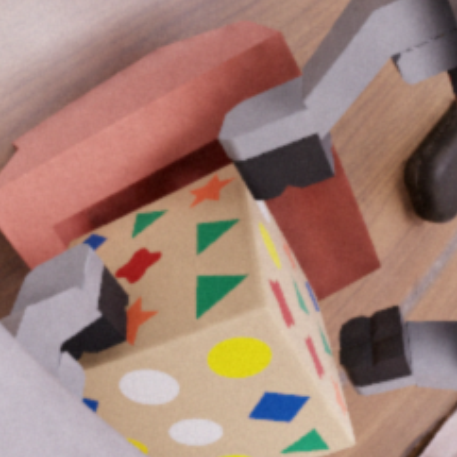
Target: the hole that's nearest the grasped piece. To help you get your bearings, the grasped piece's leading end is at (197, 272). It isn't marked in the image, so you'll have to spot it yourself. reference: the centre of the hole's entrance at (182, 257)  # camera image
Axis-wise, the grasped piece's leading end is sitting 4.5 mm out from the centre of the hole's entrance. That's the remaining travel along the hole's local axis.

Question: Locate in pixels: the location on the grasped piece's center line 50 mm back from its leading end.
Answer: (196, 409)

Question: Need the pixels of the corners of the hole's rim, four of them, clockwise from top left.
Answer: (50, 226), (224, 134), (301, 280), (148, 351)

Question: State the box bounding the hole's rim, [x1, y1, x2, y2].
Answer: [50, 134, 301, 351]

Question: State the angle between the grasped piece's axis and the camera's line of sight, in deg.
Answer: 39°

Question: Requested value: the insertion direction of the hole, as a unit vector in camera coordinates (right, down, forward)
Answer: [-0.02, -0.30, 0.95]

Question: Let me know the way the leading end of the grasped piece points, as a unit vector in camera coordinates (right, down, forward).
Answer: [0.07, -0.38, 0.92]

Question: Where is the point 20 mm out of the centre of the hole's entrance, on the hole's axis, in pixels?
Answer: (187, 296)

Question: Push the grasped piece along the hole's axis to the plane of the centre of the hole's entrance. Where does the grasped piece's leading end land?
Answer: (196, 264)

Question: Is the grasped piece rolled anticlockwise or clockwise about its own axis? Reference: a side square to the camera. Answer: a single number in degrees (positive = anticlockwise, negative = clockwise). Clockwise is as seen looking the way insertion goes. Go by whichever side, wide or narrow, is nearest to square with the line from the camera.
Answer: +29

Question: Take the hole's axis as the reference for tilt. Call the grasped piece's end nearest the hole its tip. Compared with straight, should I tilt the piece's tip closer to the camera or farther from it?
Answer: Farther from the camera.

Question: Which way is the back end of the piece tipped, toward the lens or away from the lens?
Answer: Away from the lens

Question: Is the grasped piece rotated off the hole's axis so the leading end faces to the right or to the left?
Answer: Right

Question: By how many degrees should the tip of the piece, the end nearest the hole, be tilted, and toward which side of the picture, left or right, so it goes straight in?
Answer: 6° to the left

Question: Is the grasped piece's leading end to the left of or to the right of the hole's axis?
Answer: Right

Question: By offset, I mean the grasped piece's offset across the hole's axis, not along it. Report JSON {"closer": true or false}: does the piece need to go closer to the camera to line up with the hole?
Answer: {"closer": true}

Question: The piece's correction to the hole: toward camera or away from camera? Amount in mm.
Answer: Toward camera, 3.2 mm.

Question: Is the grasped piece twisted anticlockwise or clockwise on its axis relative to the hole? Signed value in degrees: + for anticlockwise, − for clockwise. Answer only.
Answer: +1

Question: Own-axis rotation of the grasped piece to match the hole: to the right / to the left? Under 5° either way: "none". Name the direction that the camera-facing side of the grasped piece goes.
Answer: none
